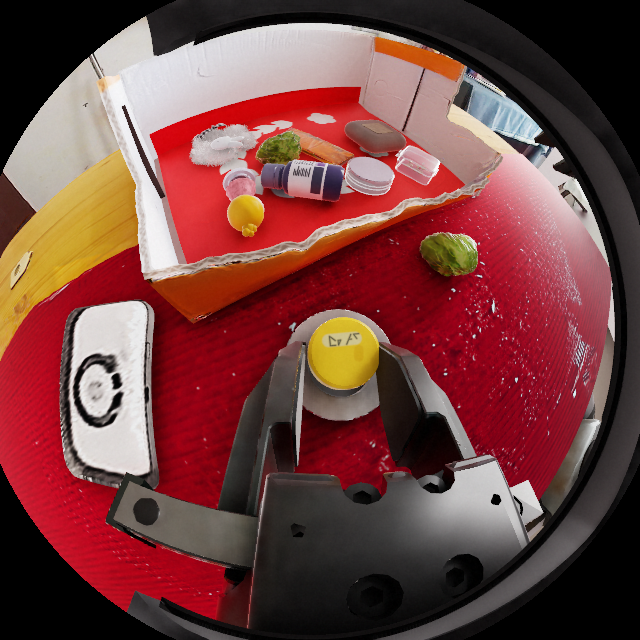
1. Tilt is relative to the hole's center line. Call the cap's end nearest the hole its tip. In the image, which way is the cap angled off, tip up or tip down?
Tip up
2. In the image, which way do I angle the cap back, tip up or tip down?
Tip down
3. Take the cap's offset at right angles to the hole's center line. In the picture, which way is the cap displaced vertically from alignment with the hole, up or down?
Up
